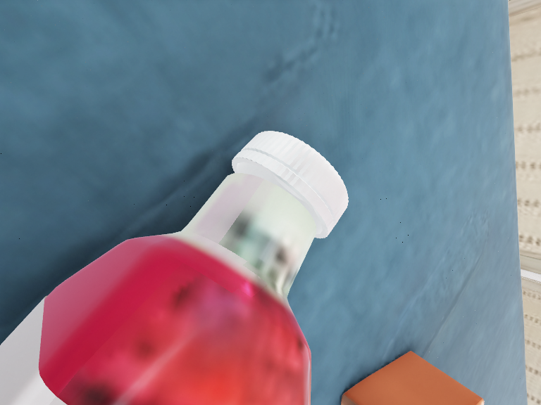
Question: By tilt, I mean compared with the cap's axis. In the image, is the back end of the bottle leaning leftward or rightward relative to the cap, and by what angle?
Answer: Rightward, 7°

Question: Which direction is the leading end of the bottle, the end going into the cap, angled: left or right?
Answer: left

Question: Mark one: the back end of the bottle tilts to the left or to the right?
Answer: right

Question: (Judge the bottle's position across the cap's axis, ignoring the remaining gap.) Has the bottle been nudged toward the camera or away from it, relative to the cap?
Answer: Toward it

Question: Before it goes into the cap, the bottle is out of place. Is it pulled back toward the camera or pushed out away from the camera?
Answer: Pulled back

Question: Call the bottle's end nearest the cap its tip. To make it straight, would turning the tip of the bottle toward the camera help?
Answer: Yes

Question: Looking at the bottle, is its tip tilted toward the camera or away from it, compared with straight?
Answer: away
